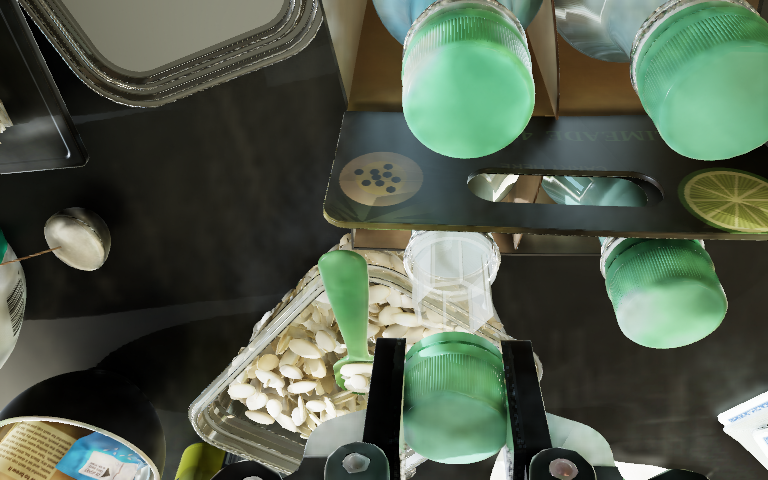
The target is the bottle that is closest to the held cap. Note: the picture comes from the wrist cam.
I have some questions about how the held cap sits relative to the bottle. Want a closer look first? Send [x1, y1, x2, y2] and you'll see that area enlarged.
[310, 200, 590, 480]
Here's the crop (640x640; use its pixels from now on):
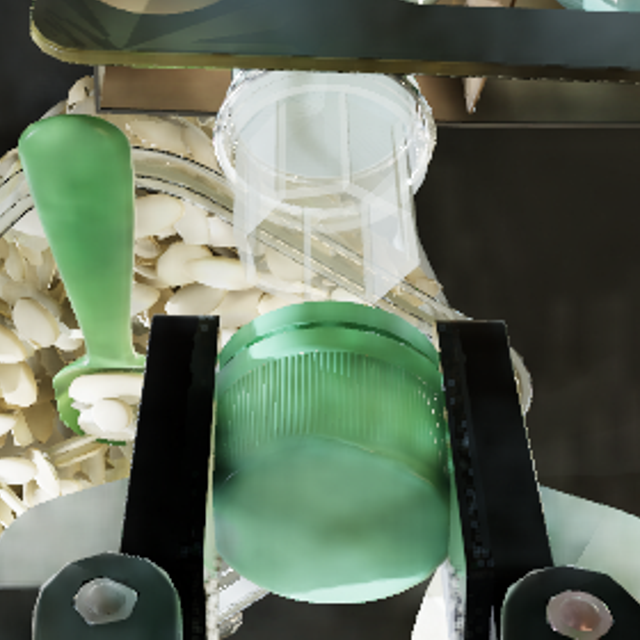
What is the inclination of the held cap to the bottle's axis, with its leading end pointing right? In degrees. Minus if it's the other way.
0.3
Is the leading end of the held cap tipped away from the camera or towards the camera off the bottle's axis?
away
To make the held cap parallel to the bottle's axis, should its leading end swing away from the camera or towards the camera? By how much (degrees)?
towards, 5.0°
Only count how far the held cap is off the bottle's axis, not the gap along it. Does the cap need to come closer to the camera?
Yes.
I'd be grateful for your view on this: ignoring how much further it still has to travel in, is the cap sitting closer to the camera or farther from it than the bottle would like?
farther
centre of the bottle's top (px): [326, 248]
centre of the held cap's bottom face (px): [328, 383]
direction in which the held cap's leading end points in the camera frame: [0.07, -0.59, 0.81]
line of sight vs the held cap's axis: 47.1°
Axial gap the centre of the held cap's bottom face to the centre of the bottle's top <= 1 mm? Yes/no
no
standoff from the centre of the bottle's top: 12.8 mm
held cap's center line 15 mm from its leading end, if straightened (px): [332, 505]
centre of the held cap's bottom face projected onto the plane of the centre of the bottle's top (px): [326, 292]
